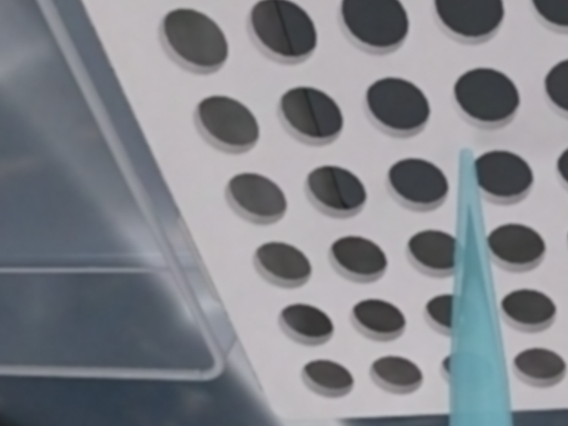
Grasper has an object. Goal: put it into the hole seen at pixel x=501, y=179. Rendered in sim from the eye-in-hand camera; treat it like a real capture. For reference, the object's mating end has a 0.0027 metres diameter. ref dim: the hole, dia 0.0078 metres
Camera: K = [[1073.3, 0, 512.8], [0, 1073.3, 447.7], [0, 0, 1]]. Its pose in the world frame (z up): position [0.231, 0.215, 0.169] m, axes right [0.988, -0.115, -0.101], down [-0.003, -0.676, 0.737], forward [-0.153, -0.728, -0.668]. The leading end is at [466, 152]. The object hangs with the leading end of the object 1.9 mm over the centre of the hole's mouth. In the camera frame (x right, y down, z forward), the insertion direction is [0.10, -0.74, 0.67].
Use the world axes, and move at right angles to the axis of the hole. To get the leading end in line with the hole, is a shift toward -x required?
no
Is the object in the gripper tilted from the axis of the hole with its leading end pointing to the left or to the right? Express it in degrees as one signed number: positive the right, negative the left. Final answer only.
-12
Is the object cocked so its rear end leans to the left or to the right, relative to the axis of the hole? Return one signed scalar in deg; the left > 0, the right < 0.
-12
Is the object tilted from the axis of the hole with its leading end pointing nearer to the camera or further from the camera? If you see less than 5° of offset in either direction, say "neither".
nearer
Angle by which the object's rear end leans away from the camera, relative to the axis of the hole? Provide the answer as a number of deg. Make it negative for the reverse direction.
+13
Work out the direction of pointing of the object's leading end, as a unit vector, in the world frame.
[-0.13, 0.28, -0.95]
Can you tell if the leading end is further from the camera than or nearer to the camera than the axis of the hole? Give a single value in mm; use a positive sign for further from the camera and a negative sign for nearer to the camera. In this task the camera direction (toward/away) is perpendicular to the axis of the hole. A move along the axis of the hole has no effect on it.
-4
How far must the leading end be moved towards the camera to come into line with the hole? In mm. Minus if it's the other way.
-4
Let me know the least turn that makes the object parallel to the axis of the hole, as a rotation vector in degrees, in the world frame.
[-16, -7, 0]
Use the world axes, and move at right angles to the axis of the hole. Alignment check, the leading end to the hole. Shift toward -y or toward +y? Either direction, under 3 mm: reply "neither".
-y
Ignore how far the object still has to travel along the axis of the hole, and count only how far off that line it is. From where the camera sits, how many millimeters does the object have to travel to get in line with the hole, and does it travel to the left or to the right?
5 mm, to the right
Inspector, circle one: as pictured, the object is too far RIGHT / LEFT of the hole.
Left
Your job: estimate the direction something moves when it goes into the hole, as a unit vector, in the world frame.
[0.00, 0.00, -1.00]
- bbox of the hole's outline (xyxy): [469, 151, 532, 206]
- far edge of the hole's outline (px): [495, 205]
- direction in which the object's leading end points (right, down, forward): [-0.06, -0.89, 0.45]
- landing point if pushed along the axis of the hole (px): [468, 143]
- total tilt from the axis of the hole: 18°
